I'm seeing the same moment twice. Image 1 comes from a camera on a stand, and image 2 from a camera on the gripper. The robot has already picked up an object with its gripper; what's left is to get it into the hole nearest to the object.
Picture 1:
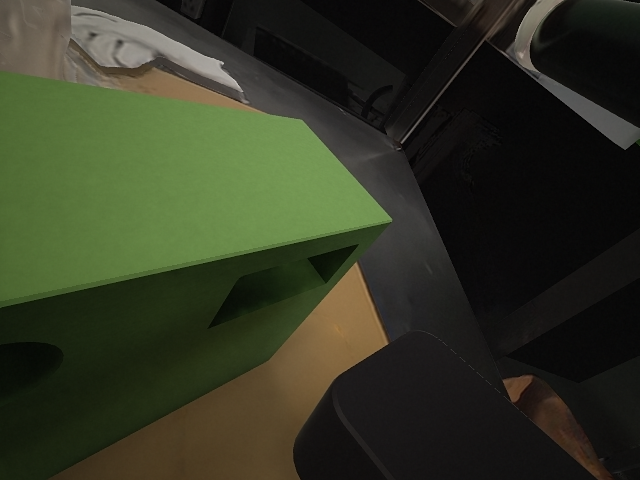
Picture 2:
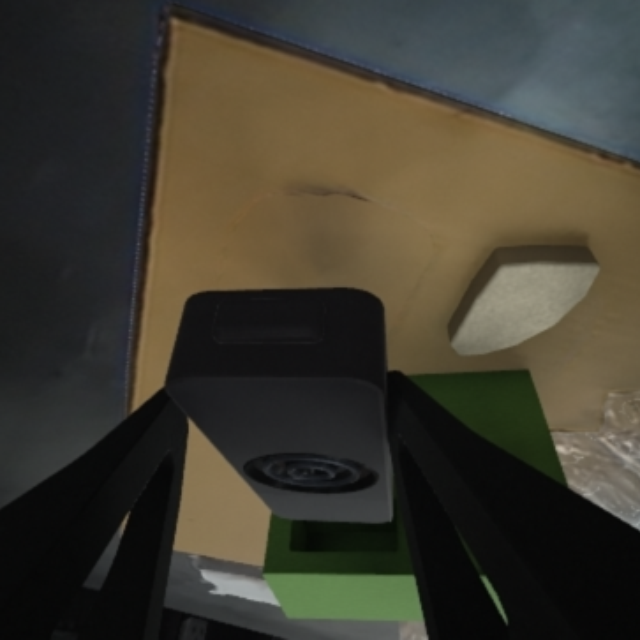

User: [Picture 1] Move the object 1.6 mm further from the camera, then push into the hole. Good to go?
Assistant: Not yet. Swing the object's back end 8.0° to the left and 11.3° further from the camera, pivoting on its leading end. Then make that move, and slide it straight in.
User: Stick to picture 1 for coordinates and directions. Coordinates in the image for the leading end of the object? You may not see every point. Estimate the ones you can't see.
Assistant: (359, 373)
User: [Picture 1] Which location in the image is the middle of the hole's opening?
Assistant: (292, 281)
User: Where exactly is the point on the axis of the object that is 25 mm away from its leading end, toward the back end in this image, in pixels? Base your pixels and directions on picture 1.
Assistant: (444, 464)
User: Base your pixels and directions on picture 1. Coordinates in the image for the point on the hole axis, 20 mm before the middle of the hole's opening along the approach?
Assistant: (334, 340)
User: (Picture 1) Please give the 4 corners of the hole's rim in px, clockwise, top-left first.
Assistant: (238, 276), (360, 243), (326, 283), (207, 329)
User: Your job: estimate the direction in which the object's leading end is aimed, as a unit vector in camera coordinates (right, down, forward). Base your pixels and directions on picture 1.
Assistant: [-0.65, -0.57, 0.51]
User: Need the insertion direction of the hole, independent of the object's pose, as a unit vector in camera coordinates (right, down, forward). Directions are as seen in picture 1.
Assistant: [-0.57, -0.74, 0.36]
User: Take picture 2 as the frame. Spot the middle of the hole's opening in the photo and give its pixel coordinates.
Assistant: (343, 524)
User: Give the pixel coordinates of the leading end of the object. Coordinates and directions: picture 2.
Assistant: (335, 493)
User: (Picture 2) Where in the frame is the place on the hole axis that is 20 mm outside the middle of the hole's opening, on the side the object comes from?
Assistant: (337, 502)
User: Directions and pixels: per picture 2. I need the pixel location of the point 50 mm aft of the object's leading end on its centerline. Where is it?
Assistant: (318, 455)
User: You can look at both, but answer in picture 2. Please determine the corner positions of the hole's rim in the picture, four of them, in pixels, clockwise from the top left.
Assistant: (293, 499), (396, 498), (399, 552), (288, 551)
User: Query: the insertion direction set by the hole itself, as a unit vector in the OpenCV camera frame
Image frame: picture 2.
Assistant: [0.16, 0.78, 0.61]
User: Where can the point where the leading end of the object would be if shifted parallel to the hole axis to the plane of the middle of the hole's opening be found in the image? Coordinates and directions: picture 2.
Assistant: (345, 527)
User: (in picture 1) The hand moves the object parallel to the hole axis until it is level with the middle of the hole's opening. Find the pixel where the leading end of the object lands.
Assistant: (293, 278)
